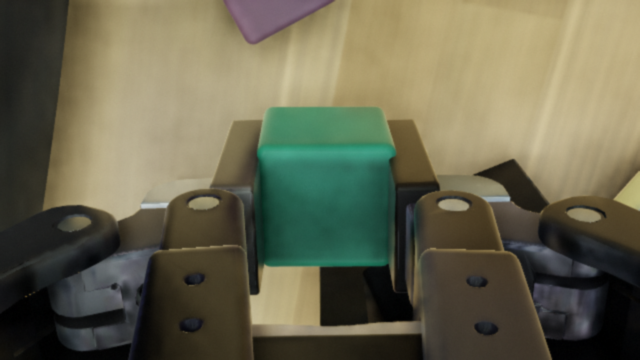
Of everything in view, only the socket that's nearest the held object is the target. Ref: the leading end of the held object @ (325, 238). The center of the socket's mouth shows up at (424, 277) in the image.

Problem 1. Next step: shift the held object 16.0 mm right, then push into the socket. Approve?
Not yet. Swing the held object's tail end 23.1 degrees left and 5.8 degrees away from the camera, pivoting on its leading end. Then make that move, and guide it straight in.

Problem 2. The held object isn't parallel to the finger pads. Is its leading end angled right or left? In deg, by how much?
left, 1.0 degrees

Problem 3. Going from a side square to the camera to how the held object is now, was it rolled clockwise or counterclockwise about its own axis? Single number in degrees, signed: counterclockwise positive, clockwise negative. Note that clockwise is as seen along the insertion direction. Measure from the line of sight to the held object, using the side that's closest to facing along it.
1.3

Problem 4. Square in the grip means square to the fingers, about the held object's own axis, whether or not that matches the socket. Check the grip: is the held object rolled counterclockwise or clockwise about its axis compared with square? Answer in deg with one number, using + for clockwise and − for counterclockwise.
-0.2

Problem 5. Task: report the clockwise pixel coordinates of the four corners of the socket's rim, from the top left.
(361, 269), (470, 227), (499, 286), (370, 335)

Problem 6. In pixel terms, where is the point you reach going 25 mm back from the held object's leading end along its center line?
(325, 127)

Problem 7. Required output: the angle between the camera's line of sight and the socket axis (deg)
59.8 degrees

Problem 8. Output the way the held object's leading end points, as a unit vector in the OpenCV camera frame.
[0.00, 0.91, 0.40]

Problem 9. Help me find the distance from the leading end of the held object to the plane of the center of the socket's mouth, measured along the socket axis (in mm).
18.5 mm

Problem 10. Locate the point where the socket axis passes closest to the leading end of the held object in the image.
(393, 207)

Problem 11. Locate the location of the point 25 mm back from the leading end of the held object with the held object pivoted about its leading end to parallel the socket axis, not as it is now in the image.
(275, 135)

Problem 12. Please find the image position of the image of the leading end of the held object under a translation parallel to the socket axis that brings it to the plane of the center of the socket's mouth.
(358, 308)
